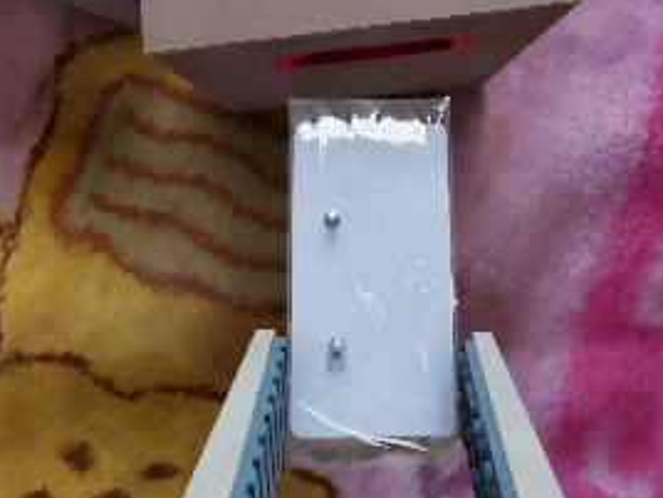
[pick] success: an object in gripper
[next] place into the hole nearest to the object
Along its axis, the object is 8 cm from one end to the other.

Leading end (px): (369, 97)
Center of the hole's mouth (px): (372, 52)
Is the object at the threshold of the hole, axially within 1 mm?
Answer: No
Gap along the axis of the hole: 11 mm
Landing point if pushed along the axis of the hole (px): (363, 51)
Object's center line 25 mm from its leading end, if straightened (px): (383, 204)
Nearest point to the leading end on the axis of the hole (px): (378, 97)
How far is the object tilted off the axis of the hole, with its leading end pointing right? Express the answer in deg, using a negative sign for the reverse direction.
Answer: 7
